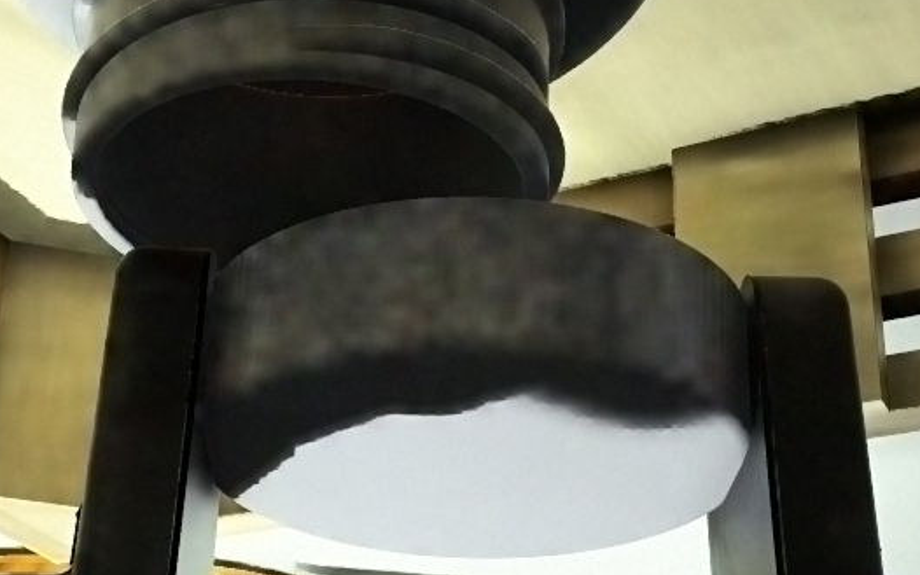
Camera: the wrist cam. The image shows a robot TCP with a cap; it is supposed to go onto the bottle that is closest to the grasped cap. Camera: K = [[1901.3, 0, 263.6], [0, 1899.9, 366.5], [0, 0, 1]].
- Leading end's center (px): [471, 332]
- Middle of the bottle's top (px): [308, 202]
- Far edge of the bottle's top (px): [313, 311]
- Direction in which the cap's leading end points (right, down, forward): [0.06, -0.90, 0.42]
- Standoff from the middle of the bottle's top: 7 mm
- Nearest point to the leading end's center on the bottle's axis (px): [304, 281]
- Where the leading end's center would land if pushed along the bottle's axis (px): [471, 255]
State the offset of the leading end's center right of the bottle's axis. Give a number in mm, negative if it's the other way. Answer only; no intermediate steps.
12
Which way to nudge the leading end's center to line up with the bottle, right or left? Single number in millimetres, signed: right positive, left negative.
-12
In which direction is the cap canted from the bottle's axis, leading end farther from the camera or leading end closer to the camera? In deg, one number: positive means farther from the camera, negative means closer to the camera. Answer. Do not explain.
-0.2
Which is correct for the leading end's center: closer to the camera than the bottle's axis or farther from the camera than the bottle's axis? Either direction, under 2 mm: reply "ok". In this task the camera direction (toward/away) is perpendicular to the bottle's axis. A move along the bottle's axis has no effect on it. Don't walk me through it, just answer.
Farther
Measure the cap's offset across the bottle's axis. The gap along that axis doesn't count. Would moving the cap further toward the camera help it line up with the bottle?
Yes
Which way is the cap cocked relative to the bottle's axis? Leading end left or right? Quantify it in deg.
Right, 0.3 degrees
